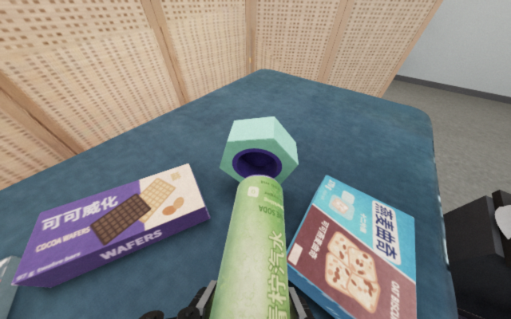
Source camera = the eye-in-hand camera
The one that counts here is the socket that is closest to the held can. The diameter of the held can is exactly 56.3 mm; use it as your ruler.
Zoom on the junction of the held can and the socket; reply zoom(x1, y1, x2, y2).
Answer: zoom(130, 79, 370, 319)
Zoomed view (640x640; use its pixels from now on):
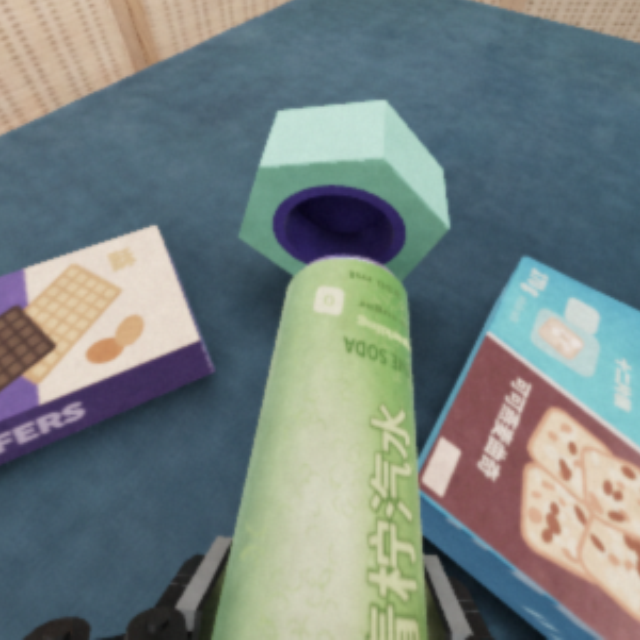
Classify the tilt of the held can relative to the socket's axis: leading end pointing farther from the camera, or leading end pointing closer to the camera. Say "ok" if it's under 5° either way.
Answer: Farther
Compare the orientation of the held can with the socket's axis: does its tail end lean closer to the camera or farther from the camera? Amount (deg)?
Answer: Closer, 6.4°
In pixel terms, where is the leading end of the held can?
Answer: (347, 288)
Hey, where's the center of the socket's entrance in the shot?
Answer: (338, 234)
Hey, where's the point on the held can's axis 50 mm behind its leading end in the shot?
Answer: (339, 389)
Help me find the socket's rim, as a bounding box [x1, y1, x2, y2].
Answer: [284, 195, 393, 266]
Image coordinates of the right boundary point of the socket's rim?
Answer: (393, 240)
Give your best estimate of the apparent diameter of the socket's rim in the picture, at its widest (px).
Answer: 110 px
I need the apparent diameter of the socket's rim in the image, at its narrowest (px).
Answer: 71 px
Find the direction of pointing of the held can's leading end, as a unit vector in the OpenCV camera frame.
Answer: [0.08, -0.65, 0.75]
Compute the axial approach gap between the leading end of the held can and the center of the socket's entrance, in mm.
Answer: 36.1 mm
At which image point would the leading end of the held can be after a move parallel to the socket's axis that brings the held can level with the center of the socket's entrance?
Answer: (352, 232)
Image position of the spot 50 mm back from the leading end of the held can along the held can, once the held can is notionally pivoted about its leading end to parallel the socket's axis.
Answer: (337, 395)
